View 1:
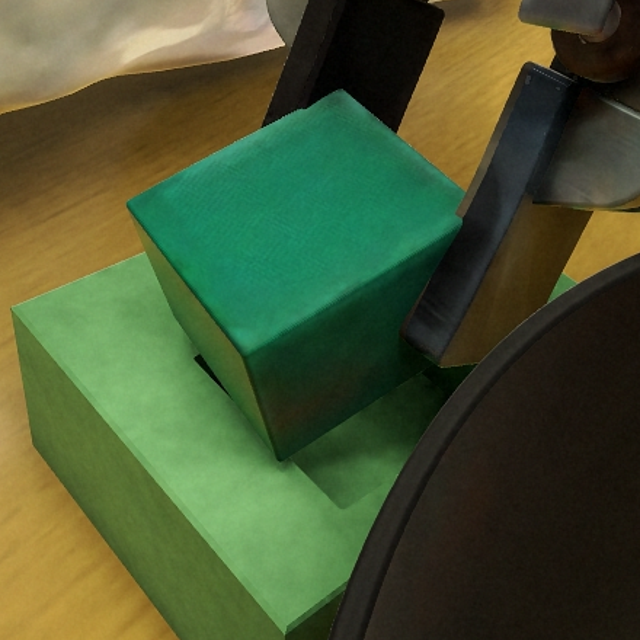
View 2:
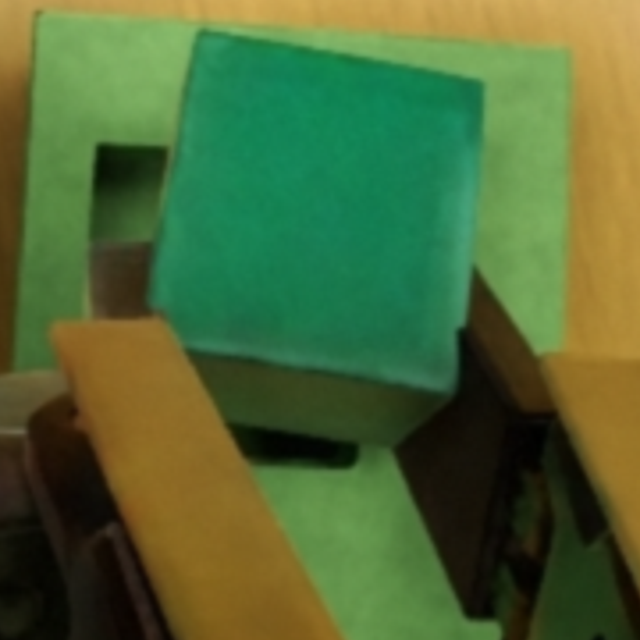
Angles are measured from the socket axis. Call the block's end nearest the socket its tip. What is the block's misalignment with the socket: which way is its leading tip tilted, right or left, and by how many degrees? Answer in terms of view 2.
Left, 1.6 degrees

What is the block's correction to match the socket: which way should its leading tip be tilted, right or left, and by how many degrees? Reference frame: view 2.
Right, 1.6 degrees

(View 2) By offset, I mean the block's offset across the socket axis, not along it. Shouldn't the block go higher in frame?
No

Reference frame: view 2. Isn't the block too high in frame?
Yes

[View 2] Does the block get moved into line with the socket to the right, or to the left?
left

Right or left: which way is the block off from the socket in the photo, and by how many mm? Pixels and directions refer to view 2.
Right, 5.6 mm

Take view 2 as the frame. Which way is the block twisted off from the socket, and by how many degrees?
Clockwise, 7.3°

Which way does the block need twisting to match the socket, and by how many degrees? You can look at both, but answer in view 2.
Counterclockwise, 7.3°

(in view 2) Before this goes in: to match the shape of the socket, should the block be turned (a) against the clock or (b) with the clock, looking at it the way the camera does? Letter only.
a

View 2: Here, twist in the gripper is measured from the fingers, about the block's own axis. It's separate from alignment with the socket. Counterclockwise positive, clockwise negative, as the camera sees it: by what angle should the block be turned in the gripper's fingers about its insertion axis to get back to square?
9.0°

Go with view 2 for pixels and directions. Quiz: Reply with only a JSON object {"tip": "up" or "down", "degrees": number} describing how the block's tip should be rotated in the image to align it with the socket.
{"tip": "up", "degrees": 15.5}
